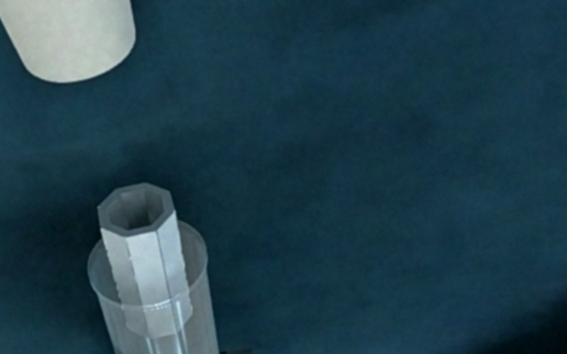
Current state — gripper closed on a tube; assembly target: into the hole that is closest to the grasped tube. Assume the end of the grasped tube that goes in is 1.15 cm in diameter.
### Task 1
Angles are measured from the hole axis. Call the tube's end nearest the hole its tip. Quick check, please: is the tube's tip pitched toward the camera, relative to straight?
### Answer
No

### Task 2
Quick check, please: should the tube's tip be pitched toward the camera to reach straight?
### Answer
Yes

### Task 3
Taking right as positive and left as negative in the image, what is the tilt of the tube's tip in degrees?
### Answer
4°

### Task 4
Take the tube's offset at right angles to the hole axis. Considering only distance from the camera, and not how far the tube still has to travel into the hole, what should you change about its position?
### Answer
Move it farther from the camera
